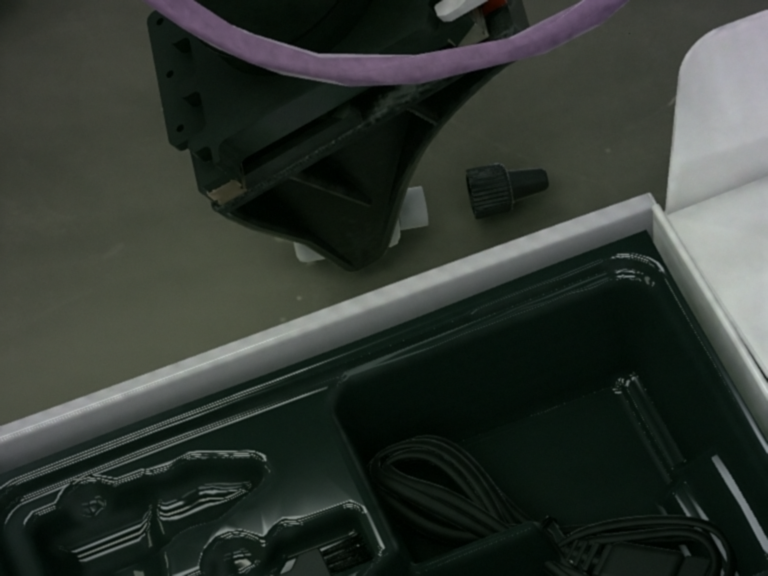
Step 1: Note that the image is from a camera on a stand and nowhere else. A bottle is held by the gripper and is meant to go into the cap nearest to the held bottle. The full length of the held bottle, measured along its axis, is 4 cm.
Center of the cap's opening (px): (470, 194)
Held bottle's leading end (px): (424, 205)
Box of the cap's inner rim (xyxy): [465, 173, 475, 215]
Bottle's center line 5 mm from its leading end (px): (407, 208)
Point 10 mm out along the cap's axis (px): (438, 201)
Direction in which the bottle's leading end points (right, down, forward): [0.98, -0.17, 0.07]
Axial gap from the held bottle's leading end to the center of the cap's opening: 15 mm
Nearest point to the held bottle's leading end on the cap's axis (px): (422, 204)
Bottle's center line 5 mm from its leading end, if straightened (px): (408, 209)
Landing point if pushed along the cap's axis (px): (472, 195)

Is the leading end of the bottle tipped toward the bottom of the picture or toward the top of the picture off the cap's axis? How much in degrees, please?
Down, 2°

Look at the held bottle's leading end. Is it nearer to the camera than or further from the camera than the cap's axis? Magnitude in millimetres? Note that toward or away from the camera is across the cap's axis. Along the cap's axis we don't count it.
Can't tell exactly from this view: probably between 15 mm nearer and 0 mm. A closer look or another angle would help.
